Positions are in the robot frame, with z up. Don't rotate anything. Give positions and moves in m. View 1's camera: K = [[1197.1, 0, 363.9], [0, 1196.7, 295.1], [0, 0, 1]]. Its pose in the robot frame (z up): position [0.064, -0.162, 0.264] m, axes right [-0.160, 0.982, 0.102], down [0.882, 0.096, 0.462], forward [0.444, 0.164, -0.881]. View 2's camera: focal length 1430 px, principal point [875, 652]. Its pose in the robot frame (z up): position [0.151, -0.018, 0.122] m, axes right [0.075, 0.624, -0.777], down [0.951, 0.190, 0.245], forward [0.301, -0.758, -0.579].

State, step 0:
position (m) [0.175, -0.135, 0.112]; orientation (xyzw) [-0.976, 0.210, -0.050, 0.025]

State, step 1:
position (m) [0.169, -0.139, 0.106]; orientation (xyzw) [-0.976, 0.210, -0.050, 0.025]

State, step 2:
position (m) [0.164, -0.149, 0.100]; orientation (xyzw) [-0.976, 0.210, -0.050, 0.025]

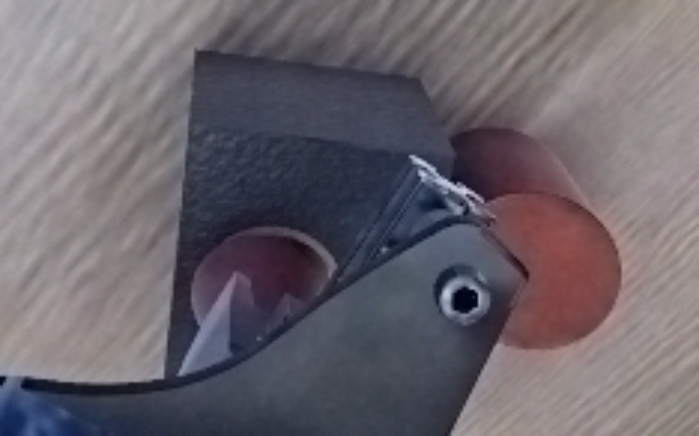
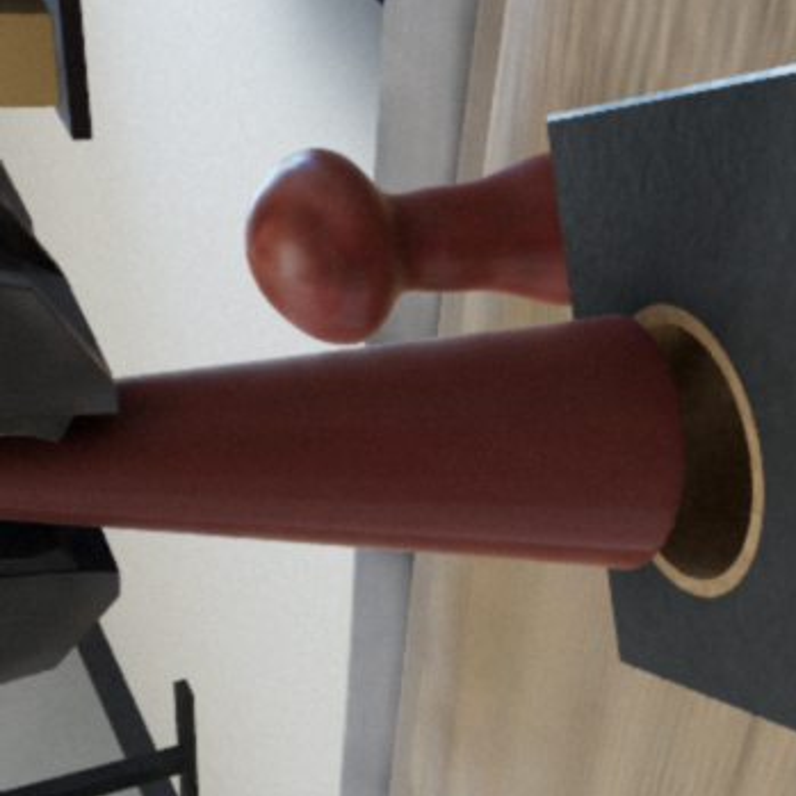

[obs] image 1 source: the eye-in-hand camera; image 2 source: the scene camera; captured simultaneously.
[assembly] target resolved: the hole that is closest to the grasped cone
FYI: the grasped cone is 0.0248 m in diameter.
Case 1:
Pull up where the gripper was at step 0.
[0.175, -0.135, 0.112]
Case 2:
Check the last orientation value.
[-0.976, 0.210, -0.050, 0.025]
